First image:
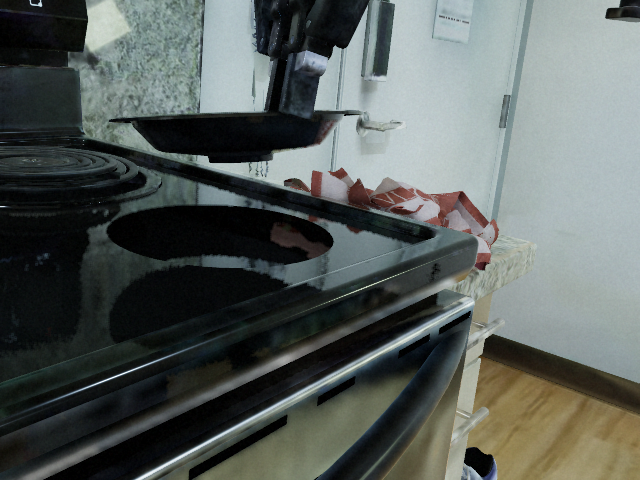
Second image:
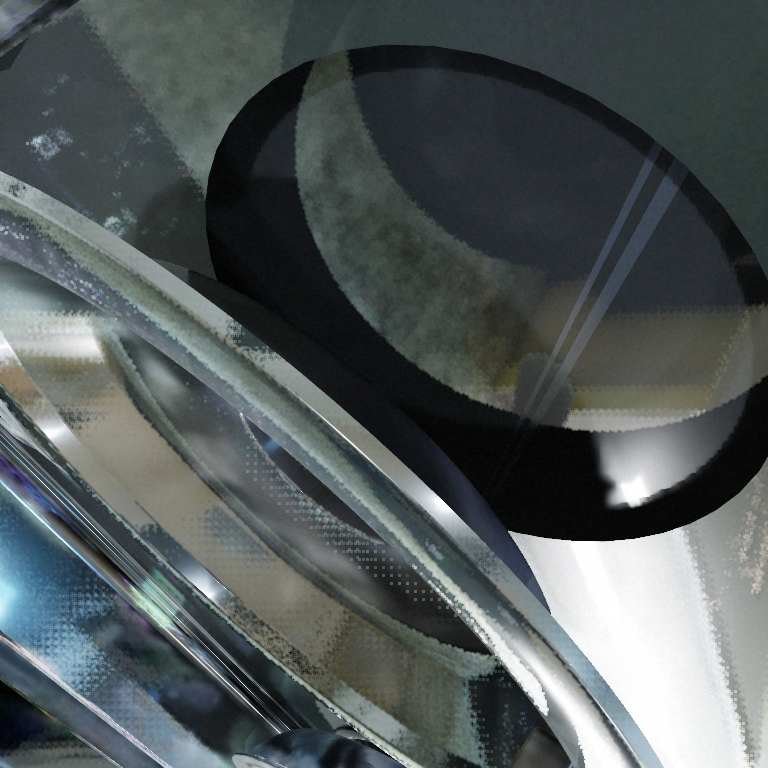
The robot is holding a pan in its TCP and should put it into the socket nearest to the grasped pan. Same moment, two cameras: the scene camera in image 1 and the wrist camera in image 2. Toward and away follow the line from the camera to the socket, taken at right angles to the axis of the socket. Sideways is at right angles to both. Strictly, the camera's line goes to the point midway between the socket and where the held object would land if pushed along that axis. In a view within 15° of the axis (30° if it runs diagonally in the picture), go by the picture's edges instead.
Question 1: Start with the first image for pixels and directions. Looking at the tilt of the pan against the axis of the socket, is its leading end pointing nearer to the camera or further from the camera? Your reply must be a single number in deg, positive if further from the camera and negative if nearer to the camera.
-6
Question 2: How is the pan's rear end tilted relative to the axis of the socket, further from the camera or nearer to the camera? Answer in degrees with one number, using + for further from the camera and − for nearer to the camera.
6
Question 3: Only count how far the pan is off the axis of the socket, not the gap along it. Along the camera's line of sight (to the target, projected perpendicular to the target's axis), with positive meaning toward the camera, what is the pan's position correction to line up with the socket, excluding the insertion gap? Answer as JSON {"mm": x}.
{"mm": 8.7}
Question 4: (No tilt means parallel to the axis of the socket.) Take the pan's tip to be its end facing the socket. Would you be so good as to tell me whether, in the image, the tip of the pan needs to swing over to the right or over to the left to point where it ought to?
It needs to swing 6° over to the left.
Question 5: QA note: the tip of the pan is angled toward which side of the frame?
Right
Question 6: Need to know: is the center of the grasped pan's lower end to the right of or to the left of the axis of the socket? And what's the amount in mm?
Right, 11.2 mm
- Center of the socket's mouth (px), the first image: x=223, y=232
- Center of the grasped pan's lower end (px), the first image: x=241, y=161
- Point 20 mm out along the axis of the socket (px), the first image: x=224, y=206
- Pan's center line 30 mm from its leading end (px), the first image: x=239, y=121
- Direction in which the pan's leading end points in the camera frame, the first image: [0.03, 0.98, 0.18]
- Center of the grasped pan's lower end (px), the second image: x=335, y=453
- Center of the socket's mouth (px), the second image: x=451, y=349
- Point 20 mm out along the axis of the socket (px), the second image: x=420, y=396
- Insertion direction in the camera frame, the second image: [0.48, -0.67, 0.57]
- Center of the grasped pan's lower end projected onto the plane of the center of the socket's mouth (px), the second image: x=437, y=310
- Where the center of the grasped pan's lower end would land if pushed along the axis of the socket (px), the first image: x=237, y=229
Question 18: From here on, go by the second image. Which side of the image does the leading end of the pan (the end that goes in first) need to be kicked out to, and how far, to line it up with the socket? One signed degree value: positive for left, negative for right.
6°
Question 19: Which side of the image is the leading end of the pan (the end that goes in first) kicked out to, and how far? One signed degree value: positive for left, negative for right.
-6°
